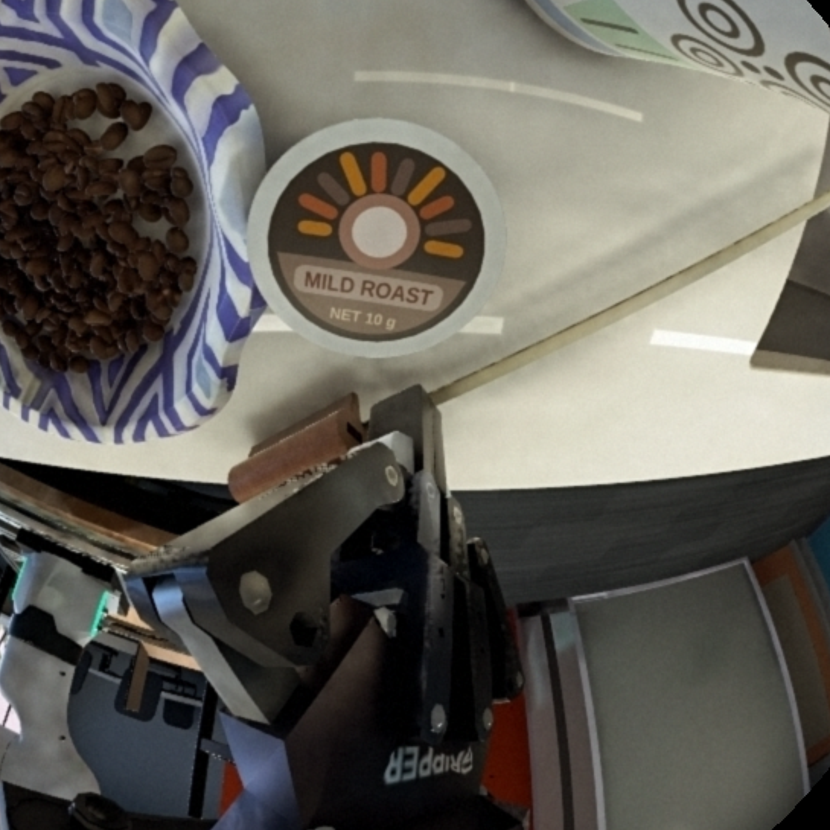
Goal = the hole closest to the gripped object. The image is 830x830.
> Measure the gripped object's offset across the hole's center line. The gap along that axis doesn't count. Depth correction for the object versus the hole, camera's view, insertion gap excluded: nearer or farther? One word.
nearer
